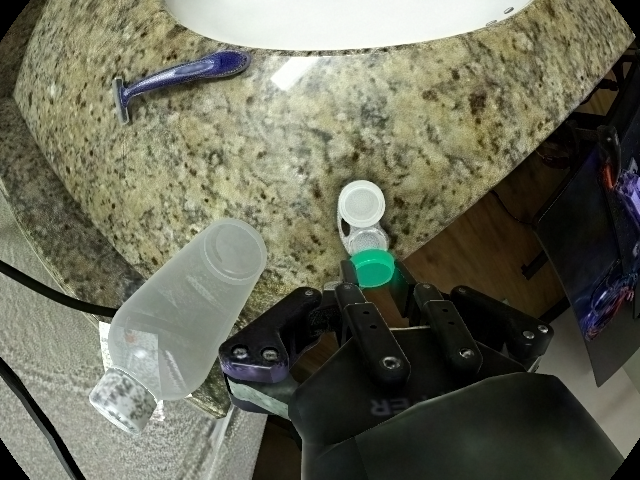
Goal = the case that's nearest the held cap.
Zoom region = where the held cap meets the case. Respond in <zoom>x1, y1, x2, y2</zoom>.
<zoom>320, 180, 420, 280</zoom>
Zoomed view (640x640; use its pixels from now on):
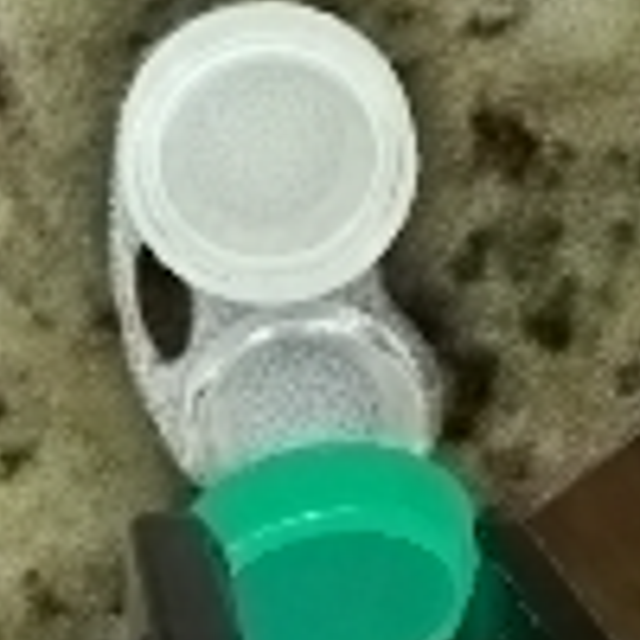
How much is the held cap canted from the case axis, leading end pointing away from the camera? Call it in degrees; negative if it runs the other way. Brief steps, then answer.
Leading end at (324, 541)
10 mm back along its center line: (336, 620)
If it were straight, that would be at (332, 594)
The difference has a component of 29.3 px farther from the camera
At about 8.38 px/mm, that's 29.3 / 8.38 = 3.5 mm
Its back end leans asin(3.5 / 10) = 20° that way, so its leading end points closer to the camera
=> -20
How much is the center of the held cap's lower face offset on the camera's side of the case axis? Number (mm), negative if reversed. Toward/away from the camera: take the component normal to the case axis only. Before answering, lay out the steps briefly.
Leading end at (324, 541), case at (308, 434)
Gap along the axis ≈ 16.7 mm
Pushed straight on, it lands at (313, 464)
Its miss has a component of 30.3 px farther from the camera
Scale that way ≈ 7.89 px/mm
Offset = 30.3 / 7.89 = 3.8 mm
=> -3.8
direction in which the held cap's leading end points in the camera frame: [0.01, -0.72, 0.70]
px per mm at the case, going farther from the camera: 8.0
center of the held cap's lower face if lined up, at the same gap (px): (319, 510)
